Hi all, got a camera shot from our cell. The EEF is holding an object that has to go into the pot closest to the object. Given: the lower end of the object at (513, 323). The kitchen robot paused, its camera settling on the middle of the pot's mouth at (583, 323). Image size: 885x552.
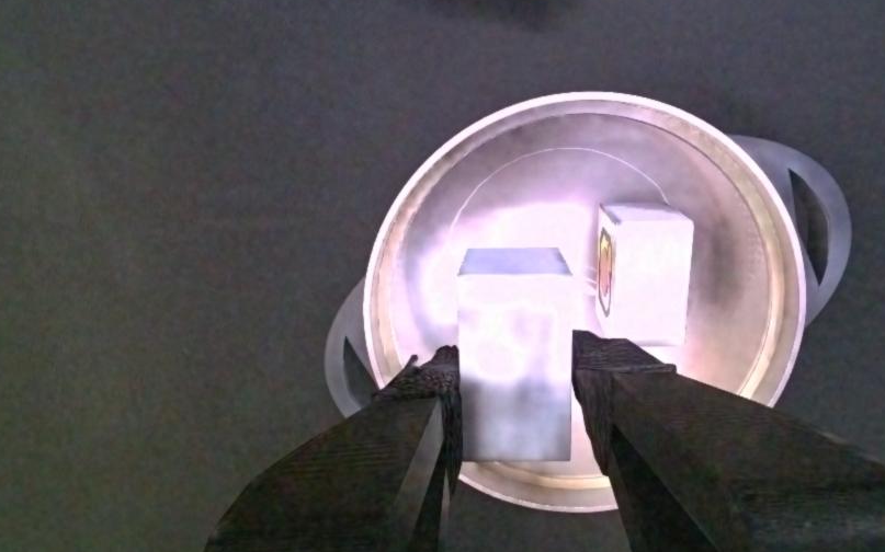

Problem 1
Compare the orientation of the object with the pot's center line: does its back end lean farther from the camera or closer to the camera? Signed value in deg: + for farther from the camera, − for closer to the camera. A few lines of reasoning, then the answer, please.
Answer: If it were straight, the object would be seen about 20° from end-on
It's seen about 15° from end-on
Its back end leans 20 - 15 = 5° closer to the camera, so its leading end points farther from the camera
So: -5

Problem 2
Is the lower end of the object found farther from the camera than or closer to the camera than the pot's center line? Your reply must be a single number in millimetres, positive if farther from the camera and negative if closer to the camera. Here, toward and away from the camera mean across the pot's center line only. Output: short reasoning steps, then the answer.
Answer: Leading end at (513, 323), pot at (583, 323)
Gap along the axis ≈ 11.1 mm
Pushed straight in, it lands at (512, 309)
Its miss has a component of 26.2 px closer to the camera
Scale that way ≈ 3.54 px/mm
Offset = 26.2 / 3.54 = 7.4 mm
So: -7.4

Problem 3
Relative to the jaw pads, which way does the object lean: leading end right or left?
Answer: right

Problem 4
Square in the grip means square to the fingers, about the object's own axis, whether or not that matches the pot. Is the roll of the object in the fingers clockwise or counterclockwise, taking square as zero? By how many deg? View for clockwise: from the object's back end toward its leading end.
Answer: 3° clockwise

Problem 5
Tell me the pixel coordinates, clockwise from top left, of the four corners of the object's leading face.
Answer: (467, 247), (557, 246), (556, 395), (471, 396)

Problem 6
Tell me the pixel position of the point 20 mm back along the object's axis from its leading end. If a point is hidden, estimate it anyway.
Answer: (514, 347)

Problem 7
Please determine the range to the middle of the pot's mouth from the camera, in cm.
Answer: 17.5 cm

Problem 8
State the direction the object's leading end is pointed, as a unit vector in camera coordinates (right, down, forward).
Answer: [0.02, -0.23, 0.97]

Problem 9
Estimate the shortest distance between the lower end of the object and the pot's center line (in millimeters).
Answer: 19.1
